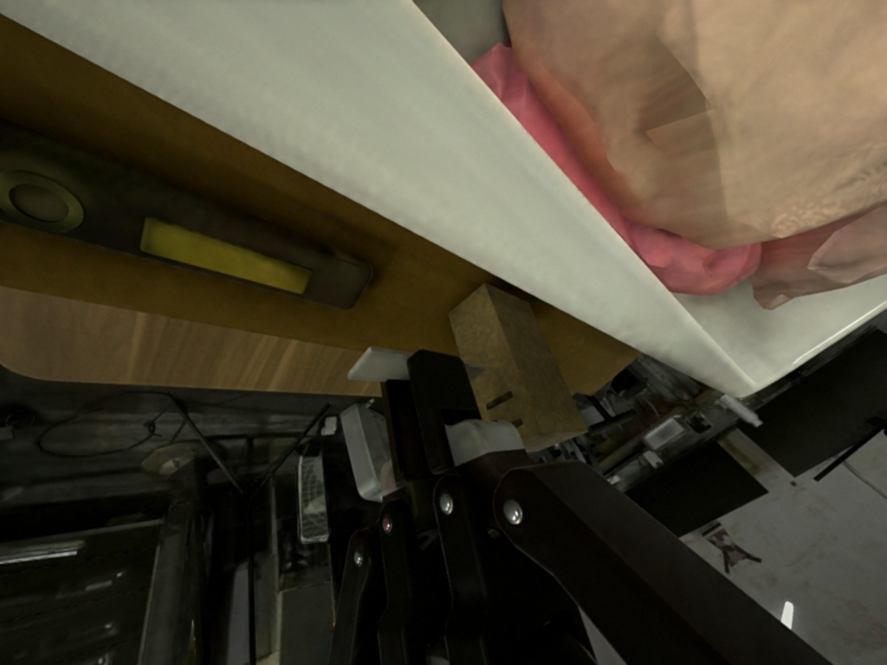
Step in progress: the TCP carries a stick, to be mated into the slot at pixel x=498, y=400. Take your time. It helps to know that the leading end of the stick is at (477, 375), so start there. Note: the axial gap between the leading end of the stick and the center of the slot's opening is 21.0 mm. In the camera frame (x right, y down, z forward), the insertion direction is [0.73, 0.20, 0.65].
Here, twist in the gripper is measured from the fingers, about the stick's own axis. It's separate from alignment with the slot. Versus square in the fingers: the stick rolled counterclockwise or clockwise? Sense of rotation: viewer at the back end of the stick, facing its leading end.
counterclockwise

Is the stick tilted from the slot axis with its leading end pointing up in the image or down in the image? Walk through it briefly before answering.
Leading end at (477, 375)
50 mm back along its center line: (374, 364)
If it were straight, that would be at (374, 358)
The difference has a component of 6.1 px down in the image
At about 3.14 px/mm, that's 6.1 / 3.14 = 1.9 mm
Its back end leans asin(1.9 / 50) = 2° that way, so its leading end points up in the image
=> up

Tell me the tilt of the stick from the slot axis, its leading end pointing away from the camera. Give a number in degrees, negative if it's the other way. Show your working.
If it were straight, the stick would be seen about 42° from end-on
It's seen about 41° from end-on
Its back end leans 42 - 41 = 1° closer to the camera, so its leading end points farther from the camera
=> 1

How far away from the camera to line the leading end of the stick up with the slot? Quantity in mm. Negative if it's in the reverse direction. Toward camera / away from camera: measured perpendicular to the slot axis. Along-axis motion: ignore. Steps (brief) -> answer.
Leading end at (477, 375), slot at (498, 400)
Gap along the axis ≈ 21.0 mm
Pushed straight in, it lands at (506, 380)
Its miss has a component of 6.1 px closer to the camera
Scale that way ≈ 1.74 px/mm
Offset = 6.1 / 1.74 = 3.5 mm
=> 3.5

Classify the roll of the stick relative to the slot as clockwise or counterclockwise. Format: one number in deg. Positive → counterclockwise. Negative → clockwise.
7

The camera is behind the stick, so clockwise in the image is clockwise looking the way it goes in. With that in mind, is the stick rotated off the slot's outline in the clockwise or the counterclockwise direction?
It's rotated off in the counterclockwise direction.

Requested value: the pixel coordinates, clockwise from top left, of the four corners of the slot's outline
(485, 404), (511, 390), (513, 397), (487, 410)

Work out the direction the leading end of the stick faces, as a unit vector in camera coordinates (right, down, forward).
[0.72, 0.16, 0.67]

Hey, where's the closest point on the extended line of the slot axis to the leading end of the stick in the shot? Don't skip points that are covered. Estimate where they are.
(468, 397)
